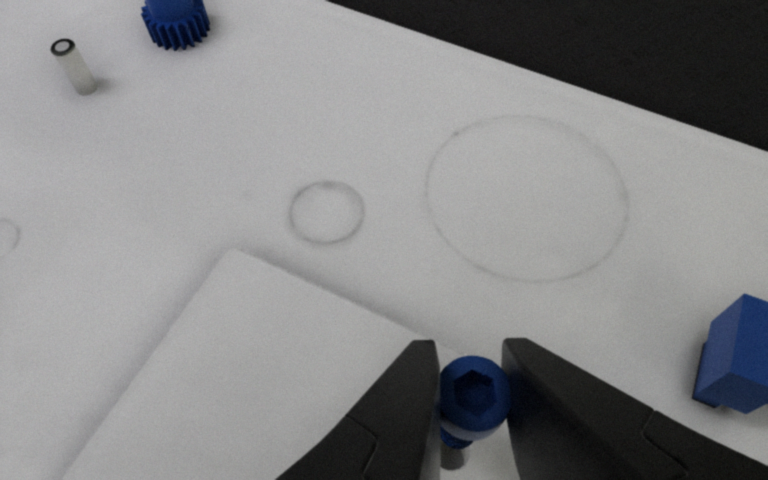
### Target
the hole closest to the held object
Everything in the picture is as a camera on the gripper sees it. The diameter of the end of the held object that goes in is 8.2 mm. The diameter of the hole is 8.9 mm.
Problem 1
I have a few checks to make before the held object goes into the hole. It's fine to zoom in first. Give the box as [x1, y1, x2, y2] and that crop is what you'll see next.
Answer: [370, 340, 510, 480]
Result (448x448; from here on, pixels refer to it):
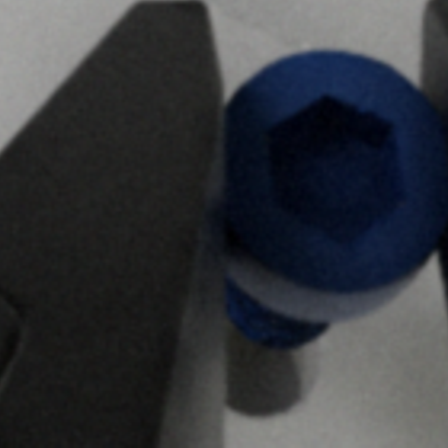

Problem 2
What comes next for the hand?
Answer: Shift the held object 0.7 mm toward the bottom of the picture. Then push it straight in.

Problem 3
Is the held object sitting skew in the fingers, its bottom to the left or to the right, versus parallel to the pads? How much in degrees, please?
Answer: 2° left

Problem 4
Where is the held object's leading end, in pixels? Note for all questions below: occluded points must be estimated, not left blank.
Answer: [278, 282]

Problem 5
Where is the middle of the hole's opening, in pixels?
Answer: [257, 349]

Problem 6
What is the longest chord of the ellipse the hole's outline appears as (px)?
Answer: 132

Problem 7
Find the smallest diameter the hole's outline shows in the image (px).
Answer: 123

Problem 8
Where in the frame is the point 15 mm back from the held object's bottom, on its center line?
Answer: [306, 226]

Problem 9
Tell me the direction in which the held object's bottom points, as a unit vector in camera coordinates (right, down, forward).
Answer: [0.00, 0.48, 0.87]

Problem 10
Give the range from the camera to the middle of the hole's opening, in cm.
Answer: 14.9 cm

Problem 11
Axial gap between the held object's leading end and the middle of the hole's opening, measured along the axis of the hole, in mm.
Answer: Can't tell exactly from nearly end-on: roughly 6 to 22 mm. A side view would help.

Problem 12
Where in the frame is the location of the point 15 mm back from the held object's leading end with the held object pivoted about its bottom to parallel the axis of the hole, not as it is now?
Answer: [302, 221]

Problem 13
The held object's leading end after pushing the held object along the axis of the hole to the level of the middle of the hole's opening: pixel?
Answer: [256, 338]
